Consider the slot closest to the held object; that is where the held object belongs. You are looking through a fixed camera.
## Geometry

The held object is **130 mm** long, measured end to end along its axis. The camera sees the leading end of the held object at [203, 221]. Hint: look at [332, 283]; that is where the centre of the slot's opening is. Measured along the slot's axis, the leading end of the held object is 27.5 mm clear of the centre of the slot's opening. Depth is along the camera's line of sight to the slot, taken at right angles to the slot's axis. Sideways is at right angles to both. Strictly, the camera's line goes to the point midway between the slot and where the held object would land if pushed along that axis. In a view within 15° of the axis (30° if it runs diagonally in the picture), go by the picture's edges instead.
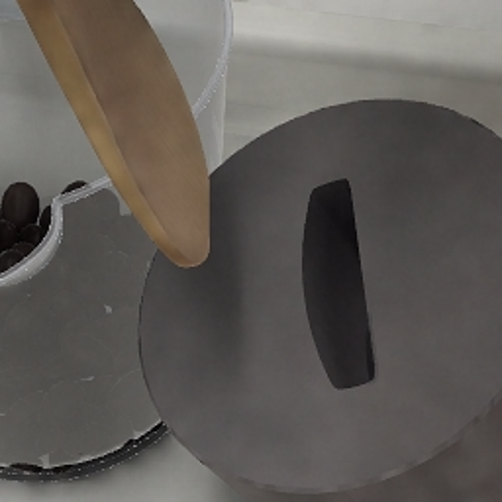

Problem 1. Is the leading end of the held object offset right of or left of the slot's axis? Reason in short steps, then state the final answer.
Leading end at [203, 221], slot at [332, 283]
Gap along the axis ≈ 27.5 mm
Pushed straight in, it lands at [283, 314]
Its miss has a component of 58.3 px left
Scale that way ≈ 6.85 px/mm
Offset = 58.3 / 6.85 = 8.5 mm
Answer: Left
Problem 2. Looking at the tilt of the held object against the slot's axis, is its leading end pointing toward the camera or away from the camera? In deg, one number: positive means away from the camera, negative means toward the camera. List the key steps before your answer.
Leading end at [203, 221]
30 mm back along its center line: [102, 63]
If it were straight, that would be at [91, 90]
The difference has a component of 14.7 px away from the camera
At about 6.04 px/mm, that's 14.7 / 6.04 = 2.4 mm
Its back end leans asin(2.4 / 30) = 5° that way, so its leading end points toward the camera
Answer: -5
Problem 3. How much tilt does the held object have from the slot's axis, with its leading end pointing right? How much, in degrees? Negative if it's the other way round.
-5
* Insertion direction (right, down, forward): [0.41, 0.42, 0.81]
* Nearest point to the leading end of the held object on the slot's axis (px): [258, 185]
